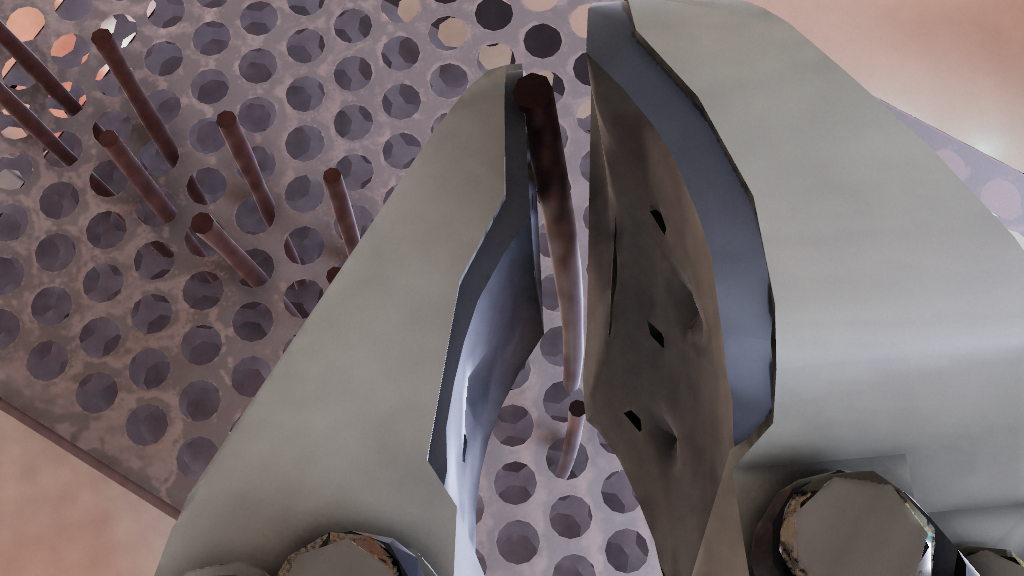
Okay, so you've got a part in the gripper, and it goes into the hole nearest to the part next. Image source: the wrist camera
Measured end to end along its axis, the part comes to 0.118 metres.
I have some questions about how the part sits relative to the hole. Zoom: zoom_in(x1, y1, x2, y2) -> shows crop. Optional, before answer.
zoom_in(500, 330, 630, 460)
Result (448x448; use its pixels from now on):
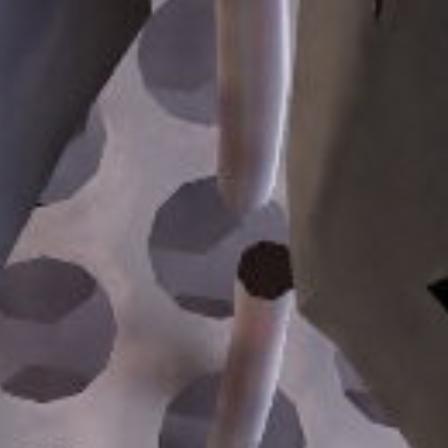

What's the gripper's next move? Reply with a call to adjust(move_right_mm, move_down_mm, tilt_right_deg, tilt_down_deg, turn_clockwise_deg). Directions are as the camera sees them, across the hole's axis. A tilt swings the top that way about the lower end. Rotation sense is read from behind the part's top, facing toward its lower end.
adjust(-0.6, -0.3, 4, 0, 0)

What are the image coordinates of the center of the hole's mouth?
[220, 246]

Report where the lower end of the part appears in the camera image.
[246, 185]

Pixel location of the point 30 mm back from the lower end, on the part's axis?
[228, 52]

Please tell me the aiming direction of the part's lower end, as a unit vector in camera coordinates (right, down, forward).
[0.07, 0.27, 0.96]

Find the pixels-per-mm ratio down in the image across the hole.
17.9

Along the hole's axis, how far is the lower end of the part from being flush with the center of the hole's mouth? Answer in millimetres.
Can't tell exactly when looking along the axis: roughly 14 to 37 mm. A side view would settle it.

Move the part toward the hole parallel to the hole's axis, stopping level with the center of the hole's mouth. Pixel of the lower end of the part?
[230, 251]

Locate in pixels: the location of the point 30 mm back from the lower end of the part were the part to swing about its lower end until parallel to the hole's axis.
[277, 52]

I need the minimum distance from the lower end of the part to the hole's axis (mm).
0.7 mm
